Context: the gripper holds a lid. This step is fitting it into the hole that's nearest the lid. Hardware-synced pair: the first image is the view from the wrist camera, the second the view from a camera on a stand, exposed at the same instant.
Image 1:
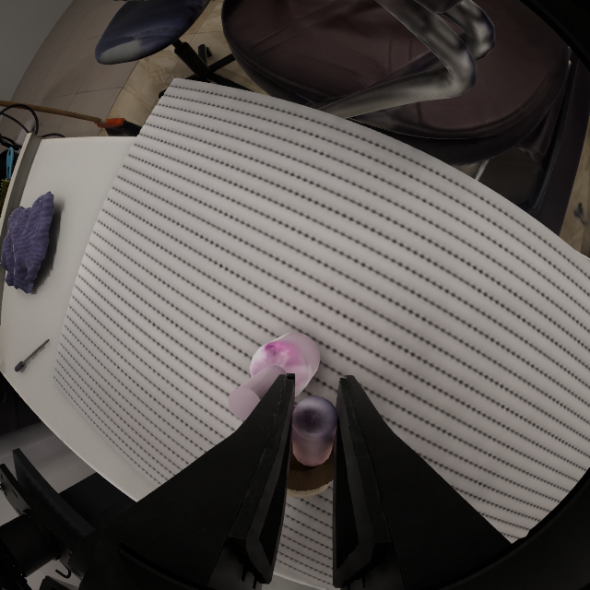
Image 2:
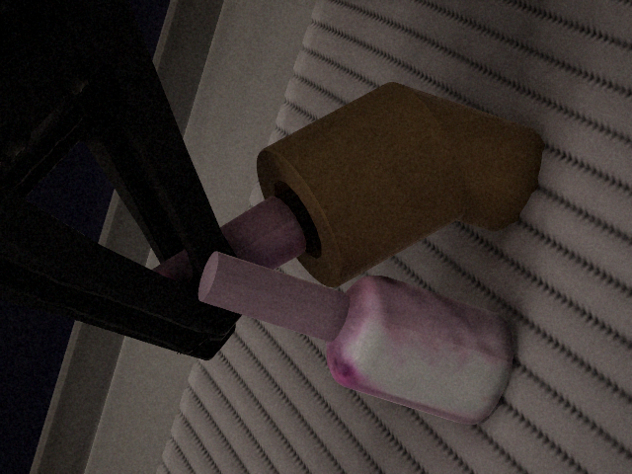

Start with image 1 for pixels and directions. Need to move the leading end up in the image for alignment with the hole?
Yes

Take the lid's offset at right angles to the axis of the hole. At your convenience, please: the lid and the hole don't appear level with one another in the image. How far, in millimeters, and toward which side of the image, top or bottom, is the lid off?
Toward the bottom, 1 mm

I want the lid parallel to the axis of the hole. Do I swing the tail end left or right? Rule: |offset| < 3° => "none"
none

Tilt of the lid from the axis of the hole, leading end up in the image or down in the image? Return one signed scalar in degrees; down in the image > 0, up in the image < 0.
+2

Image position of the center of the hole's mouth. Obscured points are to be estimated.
(301, 446)

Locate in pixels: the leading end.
(312, 448)

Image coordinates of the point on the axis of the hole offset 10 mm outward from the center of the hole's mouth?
(301, 440)

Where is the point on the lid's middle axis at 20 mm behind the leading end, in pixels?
(313, 432)

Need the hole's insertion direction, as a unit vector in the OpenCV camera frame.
[0.01, 0.68, 0.74]

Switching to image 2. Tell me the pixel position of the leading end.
(289, 223)

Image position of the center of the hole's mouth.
(297, 219)

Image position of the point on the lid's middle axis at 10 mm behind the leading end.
(254, 243)

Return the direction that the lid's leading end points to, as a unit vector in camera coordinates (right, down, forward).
[0.82, -0.48, 0.32]

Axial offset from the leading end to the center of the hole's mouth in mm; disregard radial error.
1 mm

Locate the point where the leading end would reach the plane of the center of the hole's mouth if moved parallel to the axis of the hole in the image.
(292, 221)

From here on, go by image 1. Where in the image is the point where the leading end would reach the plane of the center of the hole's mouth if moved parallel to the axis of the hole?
(311, 448)
